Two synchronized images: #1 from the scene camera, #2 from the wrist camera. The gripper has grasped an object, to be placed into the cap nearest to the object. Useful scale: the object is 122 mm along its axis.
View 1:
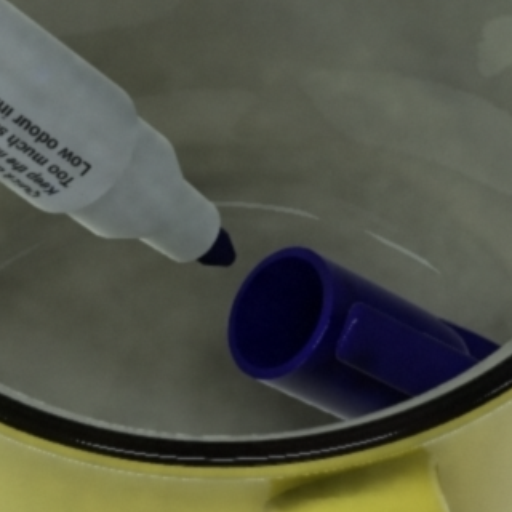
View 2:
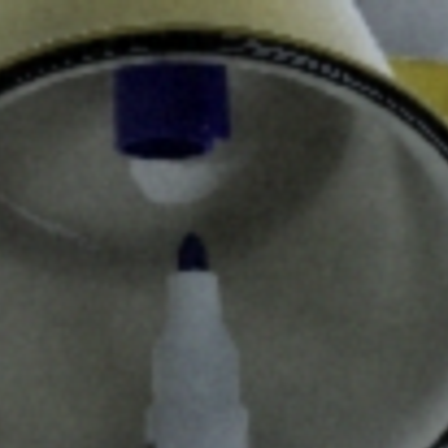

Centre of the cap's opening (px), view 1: (278, 312)
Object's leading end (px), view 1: (231, 260)
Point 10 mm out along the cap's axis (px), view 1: (218, 283)
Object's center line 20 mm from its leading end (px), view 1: (125, 181)
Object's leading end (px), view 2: (191, 232)
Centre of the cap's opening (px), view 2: (163, 148)
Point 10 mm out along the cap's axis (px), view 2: (165, 206)
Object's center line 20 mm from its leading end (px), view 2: (195, 355)
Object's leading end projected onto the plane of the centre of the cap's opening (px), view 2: (188, 138)
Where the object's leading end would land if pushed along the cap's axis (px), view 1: (325, 306)
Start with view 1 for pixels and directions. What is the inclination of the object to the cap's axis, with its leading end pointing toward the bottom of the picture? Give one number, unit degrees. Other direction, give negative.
7
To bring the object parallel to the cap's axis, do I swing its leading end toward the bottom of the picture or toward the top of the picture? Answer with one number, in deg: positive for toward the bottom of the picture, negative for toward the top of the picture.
-7
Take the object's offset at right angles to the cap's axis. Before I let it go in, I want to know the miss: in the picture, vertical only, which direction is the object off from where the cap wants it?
Up
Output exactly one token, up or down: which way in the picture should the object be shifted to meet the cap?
down
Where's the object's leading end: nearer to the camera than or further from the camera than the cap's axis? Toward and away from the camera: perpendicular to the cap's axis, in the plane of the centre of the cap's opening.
Nearer
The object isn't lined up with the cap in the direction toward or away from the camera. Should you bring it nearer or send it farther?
Farther
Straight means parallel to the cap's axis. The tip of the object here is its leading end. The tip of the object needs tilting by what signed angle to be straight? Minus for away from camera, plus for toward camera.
+5°
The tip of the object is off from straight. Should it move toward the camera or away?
toward
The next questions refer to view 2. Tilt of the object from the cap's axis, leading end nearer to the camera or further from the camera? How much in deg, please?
Further, 9°
